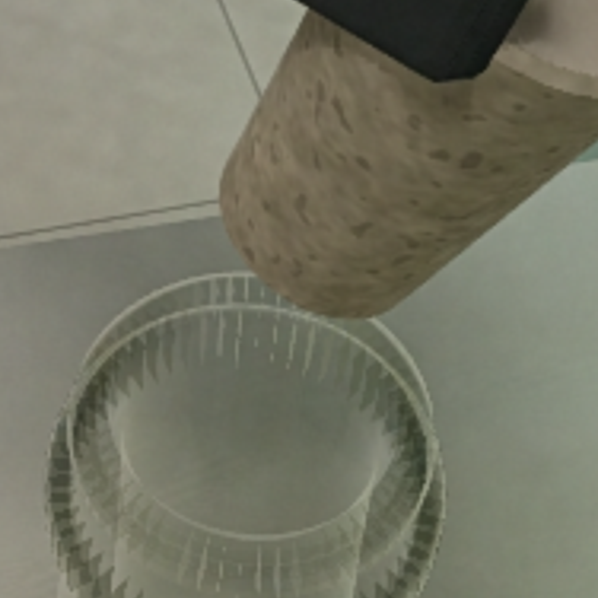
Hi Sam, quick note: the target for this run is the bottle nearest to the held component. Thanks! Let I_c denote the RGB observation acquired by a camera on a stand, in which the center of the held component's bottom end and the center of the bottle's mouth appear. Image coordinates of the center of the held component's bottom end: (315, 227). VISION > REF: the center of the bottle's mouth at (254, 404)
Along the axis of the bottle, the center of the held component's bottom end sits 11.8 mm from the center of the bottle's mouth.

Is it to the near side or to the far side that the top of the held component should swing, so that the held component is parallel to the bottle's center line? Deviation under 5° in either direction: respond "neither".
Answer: neither
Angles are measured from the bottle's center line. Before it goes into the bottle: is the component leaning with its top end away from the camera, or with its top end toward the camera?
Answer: toward
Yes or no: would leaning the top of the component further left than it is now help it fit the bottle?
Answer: yes
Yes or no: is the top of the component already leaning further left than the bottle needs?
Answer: no
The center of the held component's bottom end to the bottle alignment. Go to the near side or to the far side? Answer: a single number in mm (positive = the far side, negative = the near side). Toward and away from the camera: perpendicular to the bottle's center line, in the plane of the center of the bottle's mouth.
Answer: -8.0
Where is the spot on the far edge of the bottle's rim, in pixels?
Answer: (269, 292)
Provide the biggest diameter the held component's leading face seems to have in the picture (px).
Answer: 226
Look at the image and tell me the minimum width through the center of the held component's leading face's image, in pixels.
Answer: 162
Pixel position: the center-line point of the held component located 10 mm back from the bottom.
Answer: (376, 152)
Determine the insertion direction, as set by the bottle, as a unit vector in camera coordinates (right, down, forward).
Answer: [-0.06, 0.76, 0.64]
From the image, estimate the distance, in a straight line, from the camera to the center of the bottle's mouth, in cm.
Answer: 14.2 cm
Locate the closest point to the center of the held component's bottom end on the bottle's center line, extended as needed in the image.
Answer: (266, 304)
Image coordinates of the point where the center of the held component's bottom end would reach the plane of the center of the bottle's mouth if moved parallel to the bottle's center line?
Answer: (301, 326)
